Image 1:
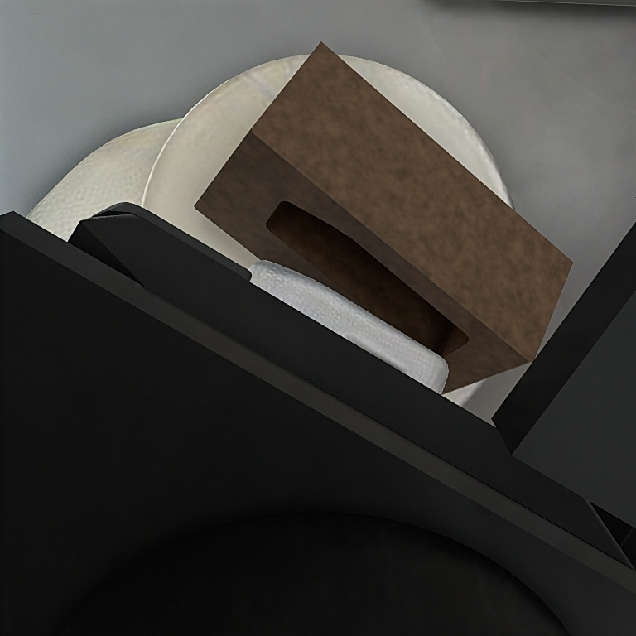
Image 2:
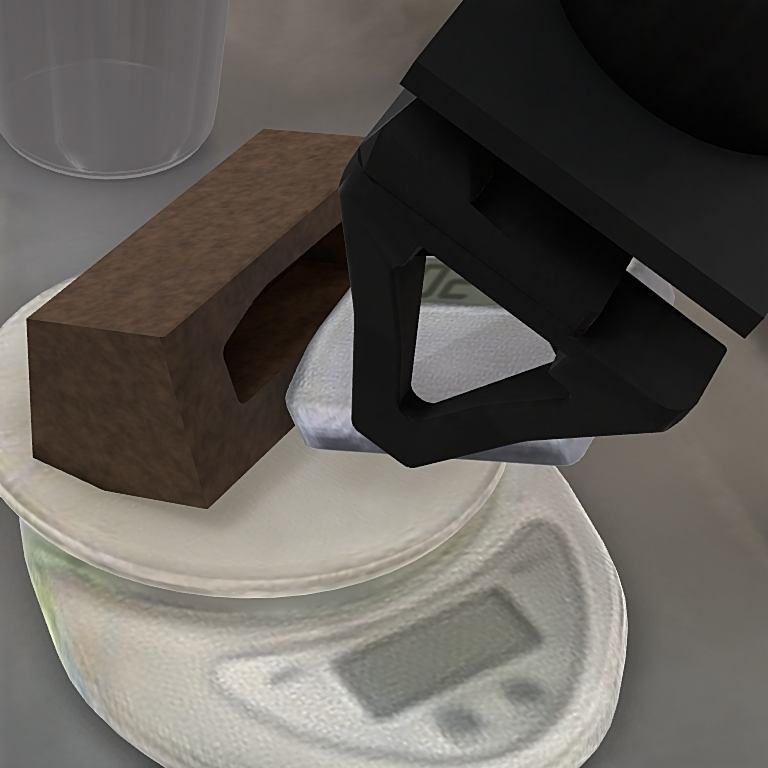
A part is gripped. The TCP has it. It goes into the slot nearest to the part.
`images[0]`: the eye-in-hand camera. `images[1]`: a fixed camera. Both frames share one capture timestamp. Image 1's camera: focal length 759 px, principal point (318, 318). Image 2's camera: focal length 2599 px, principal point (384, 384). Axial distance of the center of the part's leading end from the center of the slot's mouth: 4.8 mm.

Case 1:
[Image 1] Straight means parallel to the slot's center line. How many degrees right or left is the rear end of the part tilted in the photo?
5° right.

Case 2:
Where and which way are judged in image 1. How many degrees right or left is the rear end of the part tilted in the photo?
5° right.

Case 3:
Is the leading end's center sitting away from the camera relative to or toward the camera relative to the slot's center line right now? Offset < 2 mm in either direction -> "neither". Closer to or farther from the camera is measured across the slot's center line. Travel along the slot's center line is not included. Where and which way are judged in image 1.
away

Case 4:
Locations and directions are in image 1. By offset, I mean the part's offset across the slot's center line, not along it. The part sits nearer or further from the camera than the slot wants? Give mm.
Further, 10.0 mm.

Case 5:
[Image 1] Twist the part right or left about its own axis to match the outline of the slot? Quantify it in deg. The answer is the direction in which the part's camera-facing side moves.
right, 7°

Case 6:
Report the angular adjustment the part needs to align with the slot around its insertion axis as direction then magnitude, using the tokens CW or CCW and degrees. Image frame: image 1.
CW 7
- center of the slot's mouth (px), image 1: (368, 282)
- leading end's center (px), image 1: (350, 318)
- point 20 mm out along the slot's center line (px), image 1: (329, 348)
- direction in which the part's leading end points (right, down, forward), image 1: [0.37, -0.77, 0.51]
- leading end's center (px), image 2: (345, 335)
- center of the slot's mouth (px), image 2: (306, 298)
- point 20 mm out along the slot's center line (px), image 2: (392, 309)
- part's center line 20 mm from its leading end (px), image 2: (435, 339)
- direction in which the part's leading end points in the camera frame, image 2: [-0.86, -0.05, 0.50]
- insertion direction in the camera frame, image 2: [-0.83, -0.12, 0.54]
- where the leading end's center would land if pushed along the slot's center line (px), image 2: (325, 332)
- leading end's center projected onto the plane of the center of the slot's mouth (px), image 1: (358, 304)

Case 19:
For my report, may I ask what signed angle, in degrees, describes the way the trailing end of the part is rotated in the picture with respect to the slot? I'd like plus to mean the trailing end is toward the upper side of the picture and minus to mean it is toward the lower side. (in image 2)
+4°

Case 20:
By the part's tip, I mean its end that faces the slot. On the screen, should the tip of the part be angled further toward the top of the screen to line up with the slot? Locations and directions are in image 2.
Yes
